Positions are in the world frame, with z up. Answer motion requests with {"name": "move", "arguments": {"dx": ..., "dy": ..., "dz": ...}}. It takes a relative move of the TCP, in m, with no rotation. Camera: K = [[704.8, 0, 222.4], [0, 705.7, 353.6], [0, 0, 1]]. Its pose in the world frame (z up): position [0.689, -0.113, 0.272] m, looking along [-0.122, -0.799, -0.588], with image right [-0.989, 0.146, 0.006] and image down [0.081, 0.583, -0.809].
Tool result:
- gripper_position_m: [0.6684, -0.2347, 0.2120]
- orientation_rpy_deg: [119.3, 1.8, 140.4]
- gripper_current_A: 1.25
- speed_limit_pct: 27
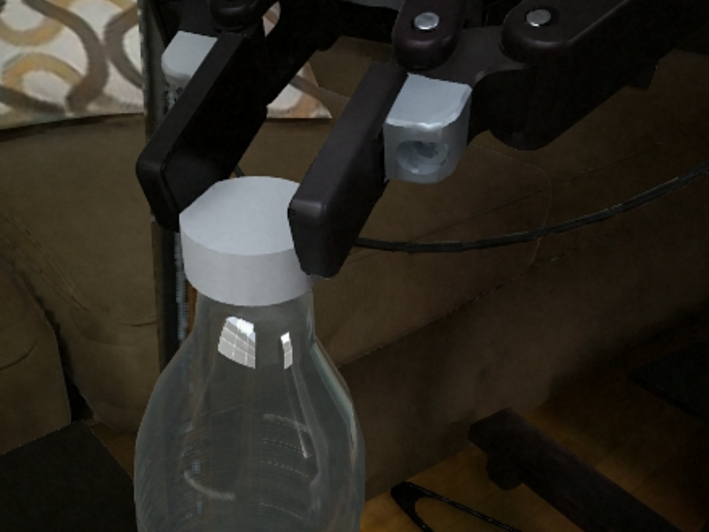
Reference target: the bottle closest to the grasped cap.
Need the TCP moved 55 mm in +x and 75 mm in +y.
{"name": "move", "arguments": {"dx": 0.0550, "dy": 0.0750, "dz": 0.0000}}
